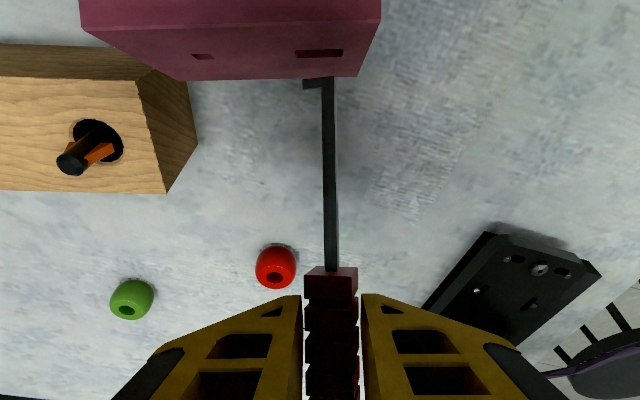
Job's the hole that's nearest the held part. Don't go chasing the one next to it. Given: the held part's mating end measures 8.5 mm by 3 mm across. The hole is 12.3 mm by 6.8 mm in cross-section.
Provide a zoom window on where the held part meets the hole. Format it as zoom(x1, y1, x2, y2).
zoom(220, 0, 400, 180)
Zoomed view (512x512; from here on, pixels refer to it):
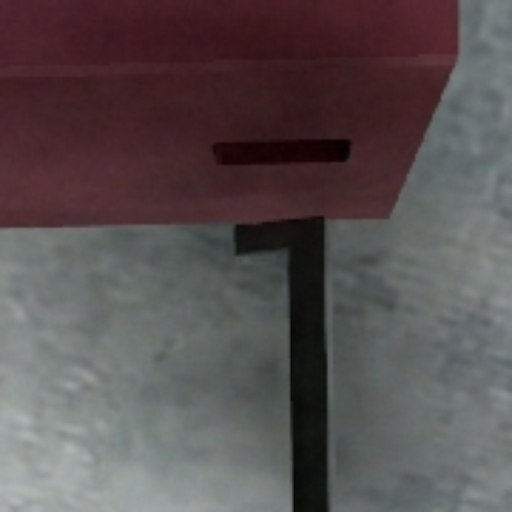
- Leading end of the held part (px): (282, 224)
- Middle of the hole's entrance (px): (281, 152)
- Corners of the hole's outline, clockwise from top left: (211, 142), (352, 138), (347, 162), (216, 165)
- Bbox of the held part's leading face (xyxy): [233, 214, 331, 234]
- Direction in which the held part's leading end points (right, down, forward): [-0.02, -1.00, 0.00]
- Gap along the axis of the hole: 6.3 mm
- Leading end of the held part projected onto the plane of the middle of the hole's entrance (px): (280, 153)

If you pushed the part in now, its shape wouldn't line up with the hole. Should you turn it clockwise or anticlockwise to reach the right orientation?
Turn it clockwise.

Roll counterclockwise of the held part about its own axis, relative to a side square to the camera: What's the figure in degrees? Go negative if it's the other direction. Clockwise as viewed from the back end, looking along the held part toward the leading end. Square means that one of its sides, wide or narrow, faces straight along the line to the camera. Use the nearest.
13.8

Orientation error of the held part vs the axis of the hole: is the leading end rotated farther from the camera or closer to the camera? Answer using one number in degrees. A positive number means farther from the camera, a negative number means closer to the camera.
6.9

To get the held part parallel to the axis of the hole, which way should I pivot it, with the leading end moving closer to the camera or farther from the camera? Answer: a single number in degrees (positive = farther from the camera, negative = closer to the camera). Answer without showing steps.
-6.9
